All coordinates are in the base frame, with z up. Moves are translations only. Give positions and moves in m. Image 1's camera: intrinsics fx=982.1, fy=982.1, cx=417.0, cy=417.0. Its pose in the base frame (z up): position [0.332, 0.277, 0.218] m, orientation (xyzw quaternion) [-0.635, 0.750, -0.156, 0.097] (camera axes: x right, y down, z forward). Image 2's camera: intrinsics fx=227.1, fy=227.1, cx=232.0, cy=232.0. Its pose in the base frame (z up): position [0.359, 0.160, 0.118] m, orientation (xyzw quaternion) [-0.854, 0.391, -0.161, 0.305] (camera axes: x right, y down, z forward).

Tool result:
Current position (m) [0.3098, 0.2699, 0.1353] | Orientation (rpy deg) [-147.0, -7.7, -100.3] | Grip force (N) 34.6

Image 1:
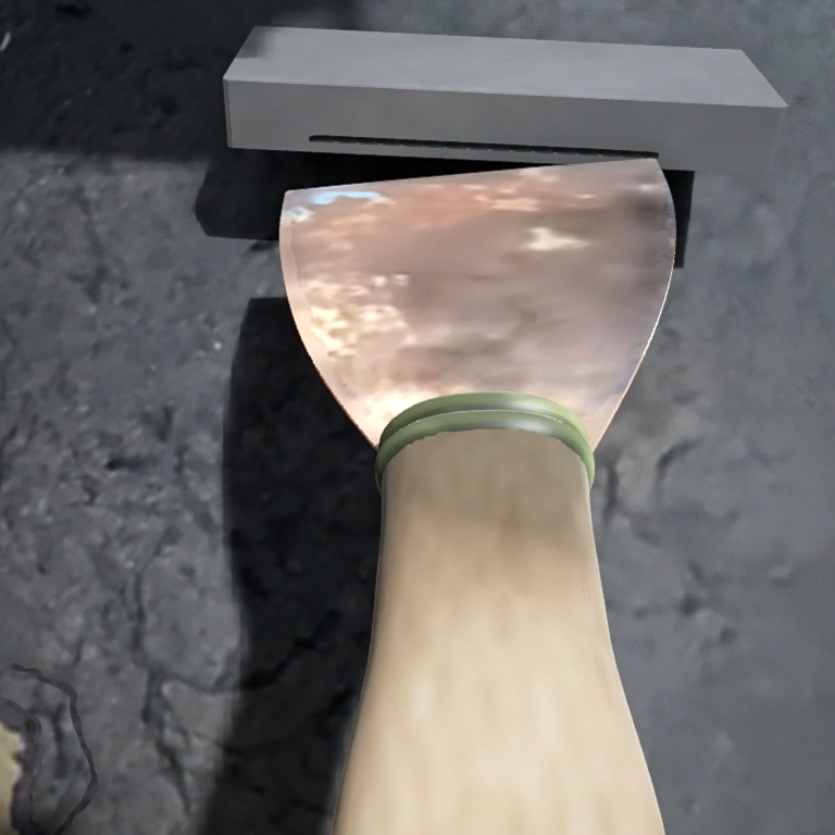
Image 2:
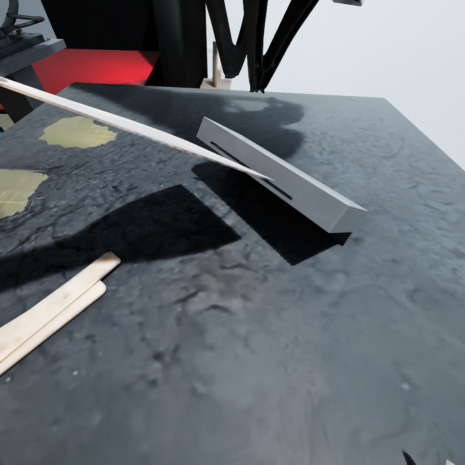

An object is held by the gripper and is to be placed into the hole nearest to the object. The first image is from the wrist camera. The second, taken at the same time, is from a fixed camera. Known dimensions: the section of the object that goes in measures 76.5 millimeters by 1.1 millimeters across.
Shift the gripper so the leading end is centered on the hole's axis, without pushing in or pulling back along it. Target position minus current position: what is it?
[-0.0006, -0.0034, 0.0003]
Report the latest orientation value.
[-147.0, -7.7, -100.3]
